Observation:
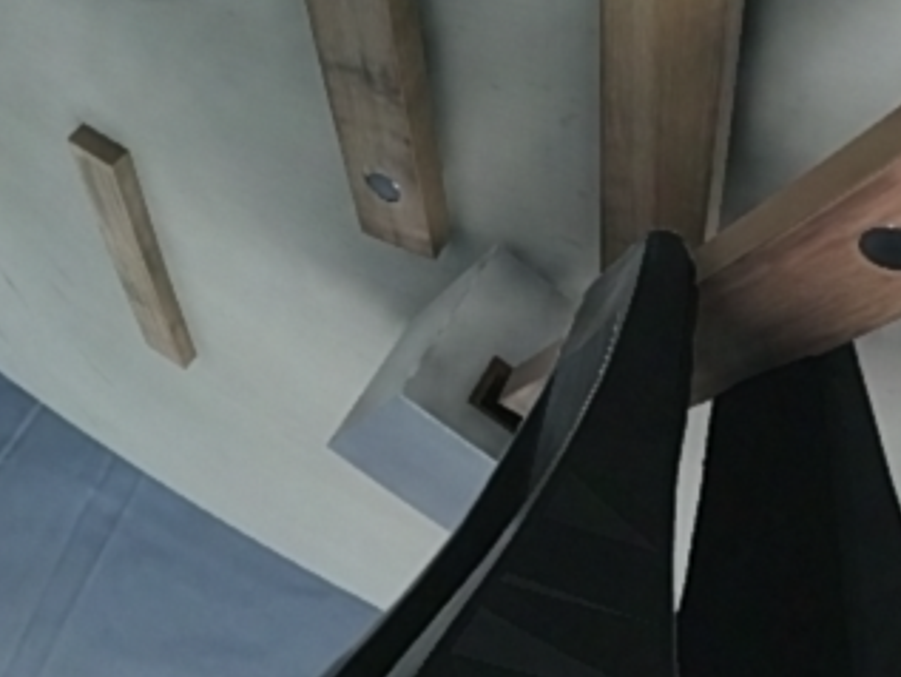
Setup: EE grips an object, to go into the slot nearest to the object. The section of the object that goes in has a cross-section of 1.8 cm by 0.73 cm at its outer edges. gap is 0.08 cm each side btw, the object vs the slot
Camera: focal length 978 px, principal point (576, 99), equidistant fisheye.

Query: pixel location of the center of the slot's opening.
(534, 415)

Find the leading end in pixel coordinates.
(548, 409)

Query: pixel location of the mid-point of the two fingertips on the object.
(704, 309)

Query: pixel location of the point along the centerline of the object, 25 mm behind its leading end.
(610, 377)

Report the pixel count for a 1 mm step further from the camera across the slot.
4.9

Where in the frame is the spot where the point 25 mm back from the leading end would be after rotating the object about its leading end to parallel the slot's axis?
(621, 371)

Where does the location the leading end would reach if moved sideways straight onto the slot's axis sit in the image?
(548, 408)

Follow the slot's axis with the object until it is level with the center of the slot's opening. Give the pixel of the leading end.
(535, 416)

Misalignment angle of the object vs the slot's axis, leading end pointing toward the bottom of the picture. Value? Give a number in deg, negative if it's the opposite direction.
0

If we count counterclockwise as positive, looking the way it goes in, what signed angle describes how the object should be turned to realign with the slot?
-5°

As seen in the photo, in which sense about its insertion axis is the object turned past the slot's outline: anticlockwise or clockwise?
anticlockwise

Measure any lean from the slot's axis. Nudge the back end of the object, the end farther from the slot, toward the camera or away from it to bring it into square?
Away from it

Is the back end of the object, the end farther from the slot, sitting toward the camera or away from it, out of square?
Toward the camera
